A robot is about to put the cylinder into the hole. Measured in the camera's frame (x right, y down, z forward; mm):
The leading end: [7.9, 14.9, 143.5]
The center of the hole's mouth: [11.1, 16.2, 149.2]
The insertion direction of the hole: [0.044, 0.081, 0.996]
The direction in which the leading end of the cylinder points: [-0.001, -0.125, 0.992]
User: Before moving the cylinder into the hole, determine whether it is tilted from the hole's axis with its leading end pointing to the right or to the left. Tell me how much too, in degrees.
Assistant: Left, 2°
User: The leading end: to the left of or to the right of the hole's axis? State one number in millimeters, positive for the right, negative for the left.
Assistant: -3
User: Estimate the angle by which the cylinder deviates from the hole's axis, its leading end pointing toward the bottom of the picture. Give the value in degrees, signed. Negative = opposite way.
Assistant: -12
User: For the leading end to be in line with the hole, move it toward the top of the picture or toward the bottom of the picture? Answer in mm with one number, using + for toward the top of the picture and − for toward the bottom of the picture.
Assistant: -1
